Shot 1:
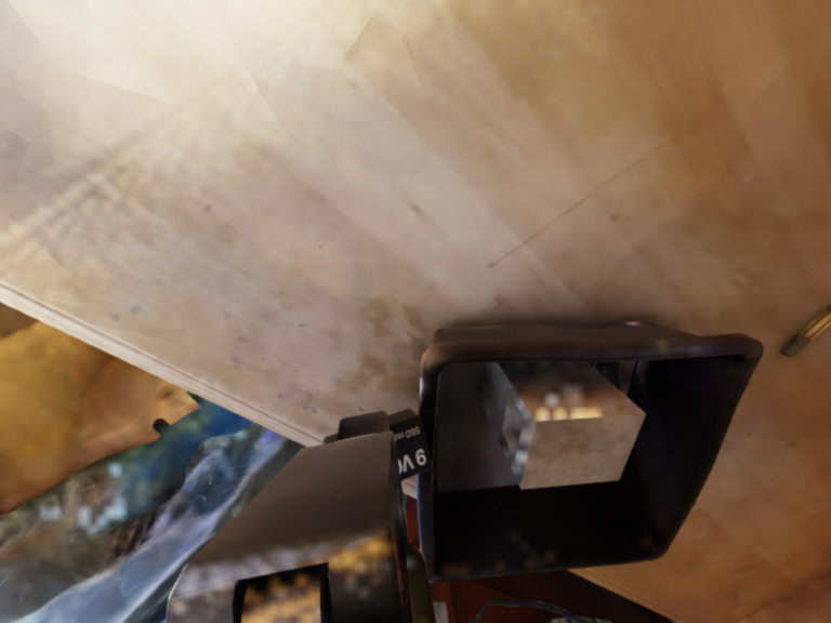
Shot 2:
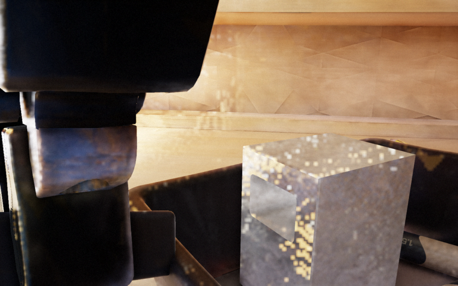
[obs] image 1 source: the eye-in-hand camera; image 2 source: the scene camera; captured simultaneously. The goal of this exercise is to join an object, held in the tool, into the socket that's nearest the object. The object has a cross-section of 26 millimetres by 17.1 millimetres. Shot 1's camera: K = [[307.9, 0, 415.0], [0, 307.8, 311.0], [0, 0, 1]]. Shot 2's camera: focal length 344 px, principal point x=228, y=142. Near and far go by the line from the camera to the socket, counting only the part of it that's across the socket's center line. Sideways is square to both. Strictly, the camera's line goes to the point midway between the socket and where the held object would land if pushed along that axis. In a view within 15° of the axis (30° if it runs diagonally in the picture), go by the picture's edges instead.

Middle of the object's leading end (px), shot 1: x=421, y=436
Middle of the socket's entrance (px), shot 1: x=512, y=425
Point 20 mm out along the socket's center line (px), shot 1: x=473, y=427
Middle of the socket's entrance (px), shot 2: x=270, y=206
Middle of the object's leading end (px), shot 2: x=154, y=241
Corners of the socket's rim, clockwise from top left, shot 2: x=250, y=172, x=297, y=196, x=293, y=244, x=249, y=214
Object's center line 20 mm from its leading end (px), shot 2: x=86, y=246
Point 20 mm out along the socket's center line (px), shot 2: x=224, y=218
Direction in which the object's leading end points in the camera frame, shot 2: [0.76, 0.12, 0.64]
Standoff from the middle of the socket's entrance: 46.1 mm
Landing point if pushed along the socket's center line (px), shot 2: x=275, y=207
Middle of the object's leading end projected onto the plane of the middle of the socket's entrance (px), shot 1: x=511, y=429
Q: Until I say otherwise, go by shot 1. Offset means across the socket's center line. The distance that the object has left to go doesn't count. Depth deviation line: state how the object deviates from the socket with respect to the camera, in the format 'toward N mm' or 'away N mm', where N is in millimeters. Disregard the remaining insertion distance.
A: away 1.6 mm
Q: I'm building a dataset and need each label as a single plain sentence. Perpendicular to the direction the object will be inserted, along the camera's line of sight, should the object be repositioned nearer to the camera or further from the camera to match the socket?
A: It should be repositioned nearer to the camera.
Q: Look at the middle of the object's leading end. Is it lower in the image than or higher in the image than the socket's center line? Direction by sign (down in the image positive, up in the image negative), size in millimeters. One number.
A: +2.3
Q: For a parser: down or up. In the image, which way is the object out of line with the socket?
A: down
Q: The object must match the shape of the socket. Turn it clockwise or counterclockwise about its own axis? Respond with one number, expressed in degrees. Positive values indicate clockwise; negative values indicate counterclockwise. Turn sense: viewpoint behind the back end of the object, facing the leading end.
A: +24
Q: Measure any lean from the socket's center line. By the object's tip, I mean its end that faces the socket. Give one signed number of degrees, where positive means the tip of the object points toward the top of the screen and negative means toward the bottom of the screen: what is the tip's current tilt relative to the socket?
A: 15
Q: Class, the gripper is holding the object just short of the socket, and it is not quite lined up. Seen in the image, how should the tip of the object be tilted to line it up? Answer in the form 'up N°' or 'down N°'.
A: down 15°
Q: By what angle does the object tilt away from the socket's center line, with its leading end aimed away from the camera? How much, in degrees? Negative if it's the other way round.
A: +7
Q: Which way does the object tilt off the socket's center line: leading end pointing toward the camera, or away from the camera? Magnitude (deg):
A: 7° away
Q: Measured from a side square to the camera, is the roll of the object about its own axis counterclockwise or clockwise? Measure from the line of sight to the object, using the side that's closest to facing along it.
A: Clockwise
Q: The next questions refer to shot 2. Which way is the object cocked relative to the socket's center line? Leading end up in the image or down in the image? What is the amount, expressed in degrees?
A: 10° down
